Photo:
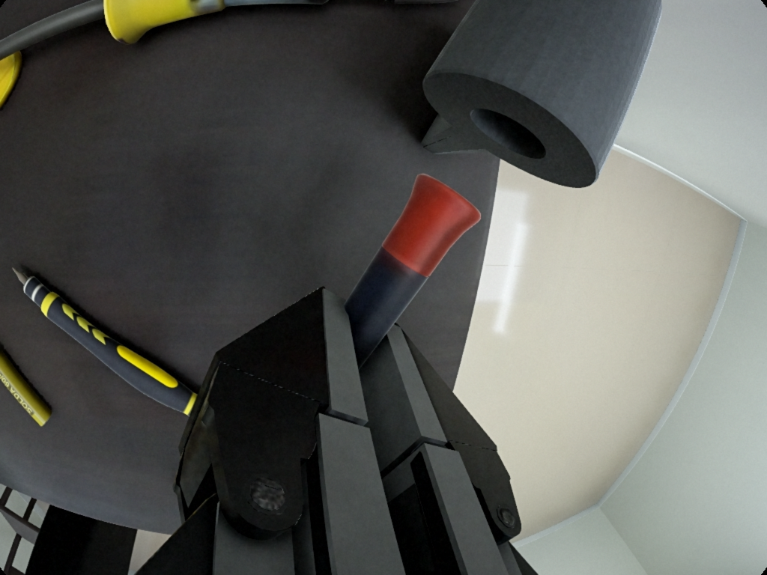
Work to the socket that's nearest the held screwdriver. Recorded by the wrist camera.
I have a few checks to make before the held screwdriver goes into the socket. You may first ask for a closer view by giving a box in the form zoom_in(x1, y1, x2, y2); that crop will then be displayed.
zoom_in(310, 10, 670, 370)
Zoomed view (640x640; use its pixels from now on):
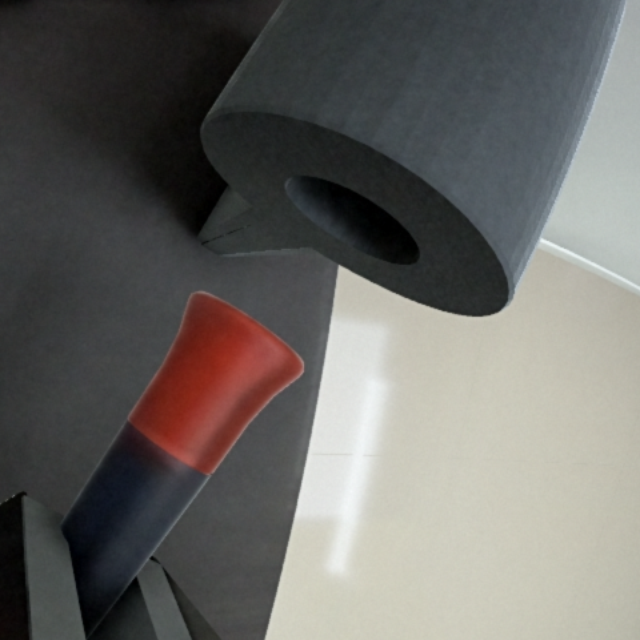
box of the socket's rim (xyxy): [284, 176, 419, 264]
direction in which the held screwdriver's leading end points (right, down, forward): [0.55, -0.80, -0.22]
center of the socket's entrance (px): (351, 221)
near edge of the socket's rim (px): (367, 198)
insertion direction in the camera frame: [0.49, -0.84, -0.25]
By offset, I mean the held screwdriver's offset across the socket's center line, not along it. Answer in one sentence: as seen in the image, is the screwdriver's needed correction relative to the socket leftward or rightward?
Its needed correction is rightward.
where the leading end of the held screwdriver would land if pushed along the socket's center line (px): (321, 205)
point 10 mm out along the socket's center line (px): (314, 288)
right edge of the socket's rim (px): (416, 262)
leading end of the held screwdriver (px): (251, 327)
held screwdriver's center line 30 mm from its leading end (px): (113, 527)
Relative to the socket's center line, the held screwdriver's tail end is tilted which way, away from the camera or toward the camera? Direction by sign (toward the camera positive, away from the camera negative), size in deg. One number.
2
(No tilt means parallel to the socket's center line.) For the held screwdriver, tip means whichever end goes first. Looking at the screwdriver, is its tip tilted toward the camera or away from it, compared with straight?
away
